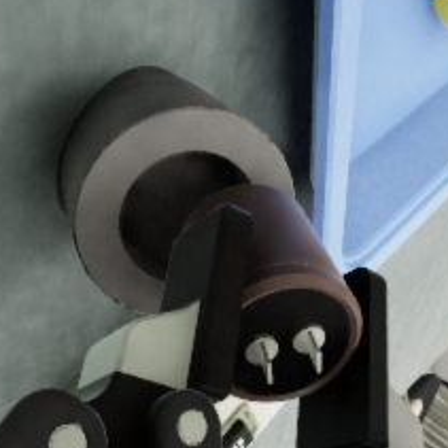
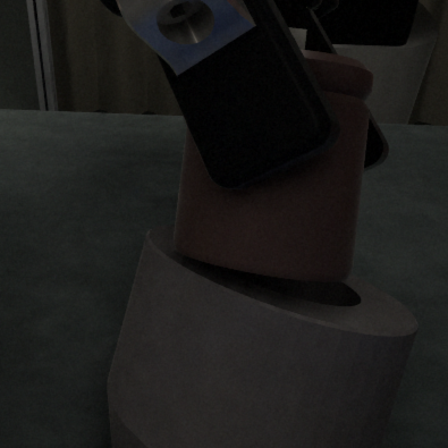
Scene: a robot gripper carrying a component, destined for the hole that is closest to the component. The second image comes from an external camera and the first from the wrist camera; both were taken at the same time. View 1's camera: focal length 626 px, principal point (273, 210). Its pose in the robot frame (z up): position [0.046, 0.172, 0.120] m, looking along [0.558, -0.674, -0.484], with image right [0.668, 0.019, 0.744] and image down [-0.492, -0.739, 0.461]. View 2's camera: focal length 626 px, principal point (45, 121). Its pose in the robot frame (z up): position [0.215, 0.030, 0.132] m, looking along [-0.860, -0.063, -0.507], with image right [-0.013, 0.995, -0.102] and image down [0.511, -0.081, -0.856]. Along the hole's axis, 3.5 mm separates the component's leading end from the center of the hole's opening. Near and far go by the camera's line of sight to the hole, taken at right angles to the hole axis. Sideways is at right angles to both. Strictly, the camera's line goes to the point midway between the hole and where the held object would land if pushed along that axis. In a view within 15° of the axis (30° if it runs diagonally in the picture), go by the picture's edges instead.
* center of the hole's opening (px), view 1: (191, 219)
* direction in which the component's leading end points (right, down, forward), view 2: [-0.12, 0.99, -0.04]
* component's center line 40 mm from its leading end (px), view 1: (287, 350)
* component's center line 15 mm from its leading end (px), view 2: (266, 184)
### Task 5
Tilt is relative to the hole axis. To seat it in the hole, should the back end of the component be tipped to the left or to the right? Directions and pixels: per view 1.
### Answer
right
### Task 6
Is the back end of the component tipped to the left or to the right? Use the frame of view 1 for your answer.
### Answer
left
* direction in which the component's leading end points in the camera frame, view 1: [-0.25, -0.49, 0.83]
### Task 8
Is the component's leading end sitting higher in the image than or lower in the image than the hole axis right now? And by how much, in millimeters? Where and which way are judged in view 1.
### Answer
lower, 6.3 mm
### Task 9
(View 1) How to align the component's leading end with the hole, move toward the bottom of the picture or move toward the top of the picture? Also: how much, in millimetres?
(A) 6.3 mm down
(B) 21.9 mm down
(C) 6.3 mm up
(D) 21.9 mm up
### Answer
C
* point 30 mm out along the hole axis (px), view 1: (228, 274)
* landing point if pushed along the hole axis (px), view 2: (253, 278)
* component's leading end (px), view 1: (243, 240)
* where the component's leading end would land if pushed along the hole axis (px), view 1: (239, 235)
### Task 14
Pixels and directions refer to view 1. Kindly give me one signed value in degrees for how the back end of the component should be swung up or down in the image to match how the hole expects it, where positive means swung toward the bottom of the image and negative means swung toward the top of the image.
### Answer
-8°
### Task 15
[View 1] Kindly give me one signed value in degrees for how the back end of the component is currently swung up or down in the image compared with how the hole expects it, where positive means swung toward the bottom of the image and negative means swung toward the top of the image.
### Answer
+8°
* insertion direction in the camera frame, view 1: [-0.36, -0.36, 0.86]
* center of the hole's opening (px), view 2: (273, 269)
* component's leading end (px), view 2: (258, 261)
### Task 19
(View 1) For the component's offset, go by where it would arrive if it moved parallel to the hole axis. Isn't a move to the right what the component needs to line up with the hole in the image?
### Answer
No
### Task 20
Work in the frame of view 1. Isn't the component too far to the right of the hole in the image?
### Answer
Yes
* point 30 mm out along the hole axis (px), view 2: (312, 133)
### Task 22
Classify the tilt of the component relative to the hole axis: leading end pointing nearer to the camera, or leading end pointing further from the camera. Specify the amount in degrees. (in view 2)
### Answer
nearer, 5°
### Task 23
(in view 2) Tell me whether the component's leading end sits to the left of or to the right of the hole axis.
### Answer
left
